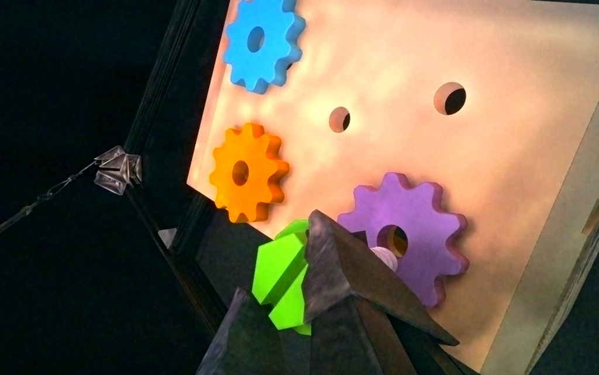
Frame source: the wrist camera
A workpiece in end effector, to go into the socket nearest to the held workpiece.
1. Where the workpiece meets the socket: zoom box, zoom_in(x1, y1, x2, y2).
zoom_in(330, 170, 470, 310)
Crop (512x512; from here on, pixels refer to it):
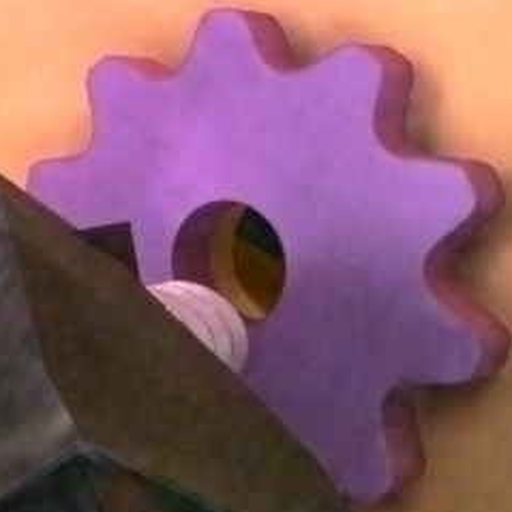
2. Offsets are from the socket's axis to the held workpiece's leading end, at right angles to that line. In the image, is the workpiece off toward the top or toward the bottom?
Bottom
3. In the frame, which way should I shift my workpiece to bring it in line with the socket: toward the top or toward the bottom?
top
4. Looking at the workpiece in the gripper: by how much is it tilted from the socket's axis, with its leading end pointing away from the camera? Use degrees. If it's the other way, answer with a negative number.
+3
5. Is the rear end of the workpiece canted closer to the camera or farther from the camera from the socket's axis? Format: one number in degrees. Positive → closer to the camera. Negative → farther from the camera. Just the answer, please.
+3
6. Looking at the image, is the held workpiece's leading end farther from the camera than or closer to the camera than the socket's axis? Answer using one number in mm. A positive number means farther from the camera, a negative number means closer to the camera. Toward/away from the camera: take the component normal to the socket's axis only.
+4
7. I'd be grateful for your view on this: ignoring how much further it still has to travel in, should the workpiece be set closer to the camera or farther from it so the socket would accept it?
closer
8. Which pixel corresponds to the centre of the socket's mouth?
(226, 264)
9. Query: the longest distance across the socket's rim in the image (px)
129
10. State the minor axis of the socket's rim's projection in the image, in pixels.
112
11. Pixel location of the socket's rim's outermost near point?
(283, 253)
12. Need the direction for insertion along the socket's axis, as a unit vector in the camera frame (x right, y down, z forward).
[0.66, 0.03, 0.75]
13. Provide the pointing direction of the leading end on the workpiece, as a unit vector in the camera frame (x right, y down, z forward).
[0.62, 0.04, 0.79]
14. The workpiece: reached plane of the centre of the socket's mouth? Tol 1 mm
Yes
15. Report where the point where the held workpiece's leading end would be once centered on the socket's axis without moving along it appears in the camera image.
(222, 264)
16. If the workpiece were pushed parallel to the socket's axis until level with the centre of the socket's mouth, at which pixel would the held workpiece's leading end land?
(206, 333)
